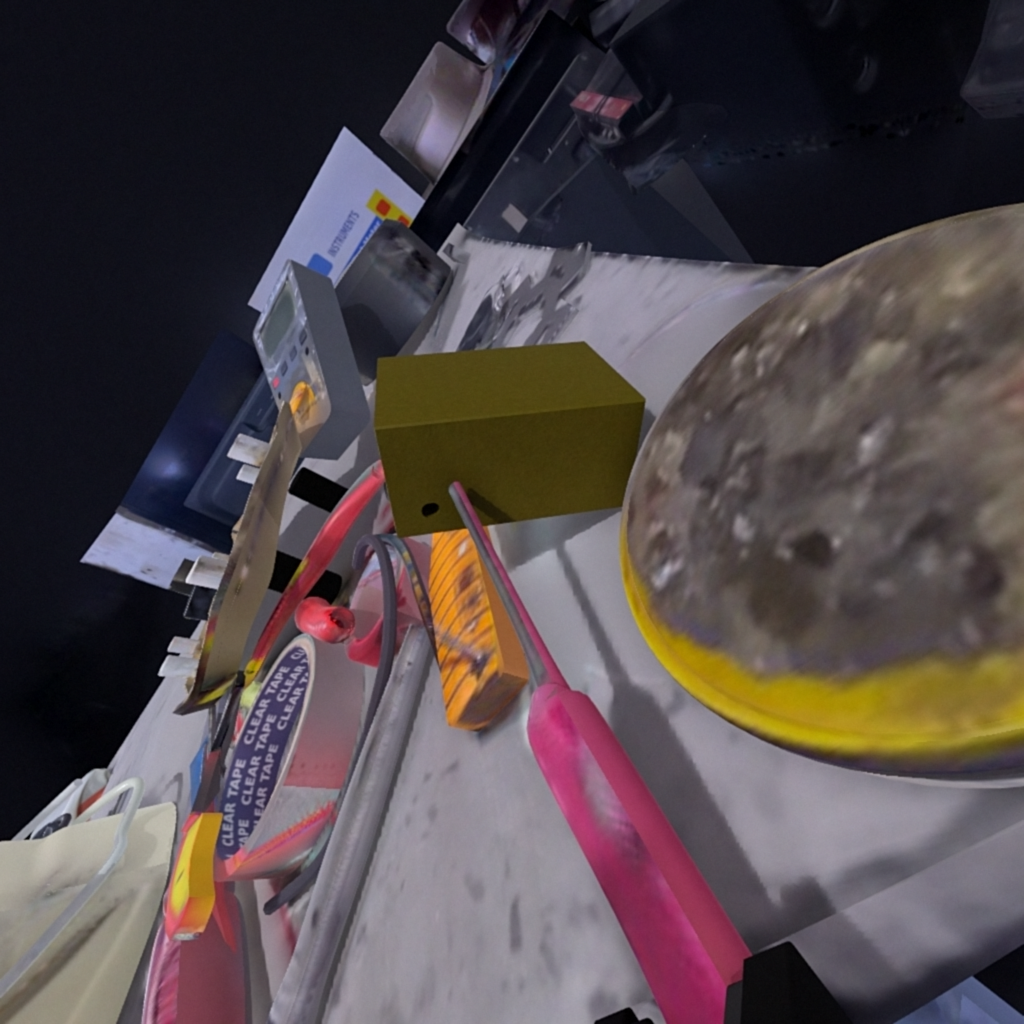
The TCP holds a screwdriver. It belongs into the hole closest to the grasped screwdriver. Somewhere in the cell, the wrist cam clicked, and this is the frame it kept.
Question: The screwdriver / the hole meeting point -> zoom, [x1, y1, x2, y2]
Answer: [380, 420, 540, 580]
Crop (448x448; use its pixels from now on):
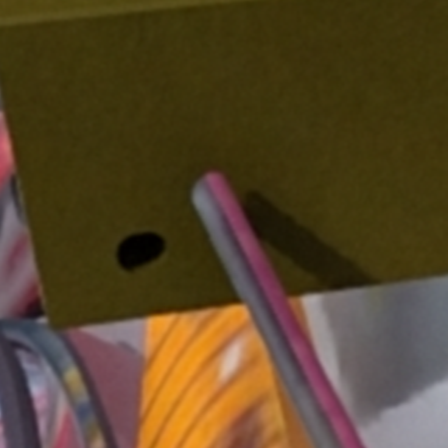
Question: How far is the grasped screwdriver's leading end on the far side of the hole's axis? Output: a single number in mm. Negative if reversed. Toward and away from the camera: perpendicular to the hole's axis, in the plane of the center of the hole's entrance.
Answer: -8
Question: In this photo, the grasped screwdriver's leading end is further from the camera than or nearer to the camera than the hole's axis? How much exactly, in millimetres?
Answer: 8 mm nearer
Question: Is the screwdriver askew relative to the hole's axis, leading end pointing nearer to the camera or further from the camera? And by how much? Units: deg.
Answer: 13 degrees nearer
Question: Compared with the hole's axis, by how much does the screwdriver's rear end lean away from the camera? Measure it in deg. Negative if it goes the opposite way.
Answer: 13
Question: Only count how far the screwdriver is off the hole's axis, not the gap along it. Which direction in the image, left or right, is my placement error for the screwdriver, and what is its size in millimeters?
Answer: Right, 7 mm
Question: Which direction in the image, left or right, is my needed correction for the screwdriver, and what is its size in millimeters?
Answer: Left, 7 mm
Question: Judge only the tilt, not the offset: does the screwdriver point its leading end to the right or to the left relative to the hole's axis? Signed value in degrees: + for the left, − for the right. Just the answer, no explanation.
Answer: 14
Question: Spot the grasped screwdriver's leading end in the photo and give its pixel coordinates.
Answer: (208, 188)
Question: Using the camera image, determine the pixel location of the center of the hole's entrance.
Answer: (142, 252)
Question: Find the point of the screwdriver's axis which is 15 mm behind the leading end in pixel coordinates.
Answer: (271, 303)
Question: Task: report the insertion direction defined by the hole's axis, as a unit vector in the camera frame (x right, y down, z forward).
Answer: [-0.20, -0.59, 0.78]
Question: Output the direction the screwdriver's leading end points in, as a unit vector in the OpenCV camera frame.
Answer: [-0.43, -0.69, 0.57]
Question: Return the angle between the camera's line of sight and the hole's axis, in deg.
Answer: 36
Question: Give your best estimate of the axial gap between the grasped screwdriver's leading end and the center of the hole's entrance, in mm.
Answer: 2
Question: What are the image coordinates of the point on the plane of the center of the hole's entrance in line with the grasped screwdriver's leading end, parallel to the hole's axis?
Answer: (206, 178)
